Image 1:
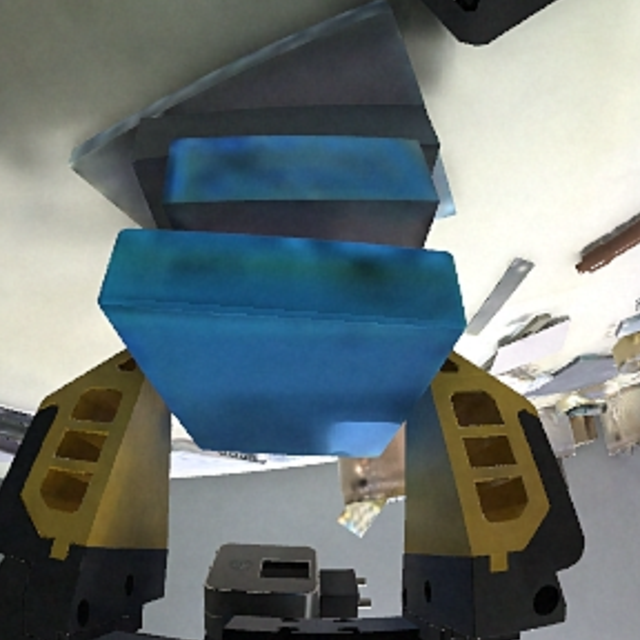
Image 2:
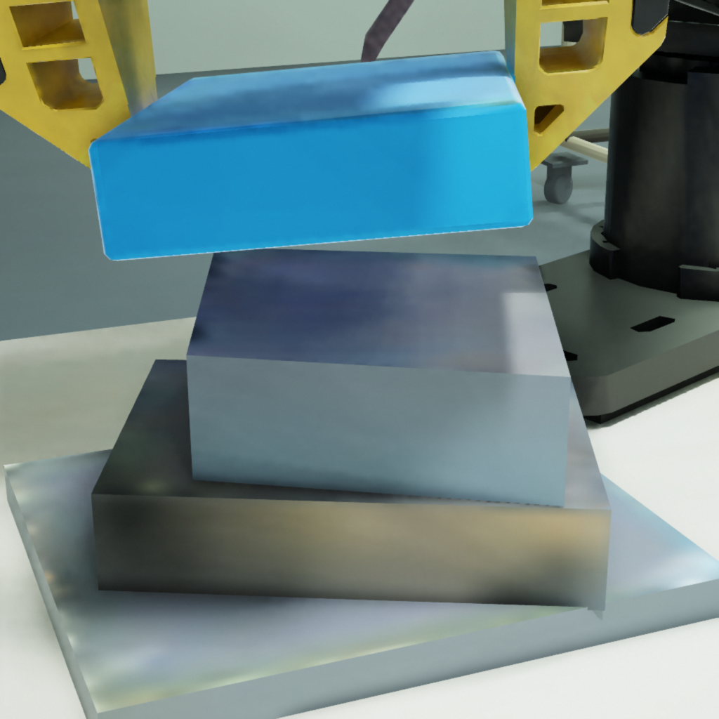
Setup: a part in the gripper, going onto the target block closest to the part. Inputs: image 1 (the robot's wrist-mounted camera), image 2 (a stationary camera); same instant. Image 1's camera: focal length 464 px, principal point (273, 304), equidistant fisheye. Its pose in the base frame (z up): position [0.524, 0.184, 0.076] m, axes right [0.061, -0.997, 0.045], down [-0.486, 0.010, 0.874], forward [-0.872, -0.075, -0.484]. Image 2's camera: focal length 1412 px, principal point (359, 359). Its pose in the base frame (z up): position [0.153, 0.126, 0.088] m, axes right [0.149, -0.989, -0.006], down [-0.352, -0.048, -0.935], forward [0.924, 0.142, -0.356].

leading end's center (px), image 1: (288, 346)
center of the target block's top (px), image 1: (306, 277)
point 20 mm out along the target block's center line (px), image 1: (311, 337)
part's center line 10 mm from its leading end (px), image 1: (287, 379)
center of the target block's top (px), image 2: (370, 302)
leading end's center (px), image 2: (334, 190)
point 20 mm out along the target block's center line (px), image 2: (370, 201)
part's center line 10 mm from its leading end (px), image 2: (328, 136)
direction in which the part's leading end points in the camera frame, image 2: [0.10, 0.95, 0.28]
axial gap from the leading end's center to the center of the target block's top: 22.2 mm
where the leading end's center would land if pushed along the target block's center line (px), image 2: (335, 303)
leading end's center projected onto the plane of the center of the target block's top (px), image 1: (284, 279)
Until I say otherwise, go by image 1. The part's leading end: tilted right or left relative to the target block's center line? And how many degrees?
5 deg right
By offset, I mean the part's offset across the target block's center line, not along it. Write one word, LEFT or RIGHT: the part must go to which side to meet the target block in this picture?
RIGHT
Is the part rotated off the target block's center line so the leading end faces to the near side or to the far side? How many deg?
4 deg to the far side
